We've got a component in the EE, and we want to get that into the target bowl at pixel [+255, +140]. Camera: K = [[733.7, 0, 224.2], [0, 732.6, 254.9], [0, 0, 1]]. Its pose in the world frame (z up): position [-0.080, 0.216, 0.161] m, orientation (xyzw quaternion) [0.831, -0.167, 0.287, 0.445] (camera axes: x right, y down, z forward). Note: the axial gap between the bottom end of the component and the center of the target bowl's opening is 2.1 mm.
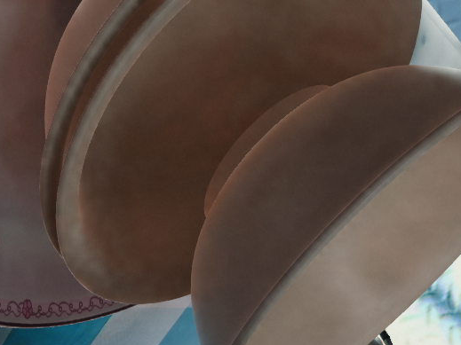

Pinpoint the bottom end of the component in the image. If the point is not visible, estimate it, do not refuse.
(274, 160)
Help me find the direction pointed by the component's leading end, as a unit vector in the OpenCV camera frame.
[-0.63, -0.68, 0.37]
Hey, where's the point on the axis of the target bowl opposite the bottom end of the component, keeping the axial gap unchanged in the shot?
(260, 145)
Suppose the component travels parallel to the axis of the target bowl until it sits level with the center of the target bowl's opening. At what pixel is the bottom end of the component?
(269, 155)
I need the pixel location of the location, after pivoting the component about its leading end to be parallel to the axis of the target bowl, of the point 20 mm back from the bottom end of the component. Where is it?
(326, 206)
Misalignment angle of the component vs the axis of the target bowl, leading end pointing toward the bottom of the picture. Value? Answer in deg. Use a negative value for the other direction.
-2
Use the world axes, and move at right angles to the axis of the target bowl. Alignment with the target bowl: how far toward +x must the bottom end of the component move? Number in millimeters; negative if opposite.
-5.0
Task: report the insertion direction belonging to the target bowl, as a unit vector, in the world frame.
[0.00, 0.00, -1.00]
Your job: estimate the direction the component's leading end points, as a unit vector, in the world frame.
[-0.01, 0.08, -1.00]
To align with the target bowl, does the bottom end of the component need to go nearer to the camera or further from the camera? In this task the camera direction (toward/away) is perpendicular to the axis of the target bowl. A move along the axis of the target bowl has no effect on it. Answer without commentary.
Nearer
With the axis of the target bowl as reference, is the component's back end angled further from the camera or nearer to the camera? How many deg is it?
4° further
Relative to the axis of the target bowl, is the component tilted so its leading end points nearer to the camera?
Yes
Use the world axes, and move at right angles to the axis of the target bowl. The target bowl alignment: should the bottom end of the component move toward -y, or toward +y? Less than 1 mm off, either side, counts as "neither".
+y
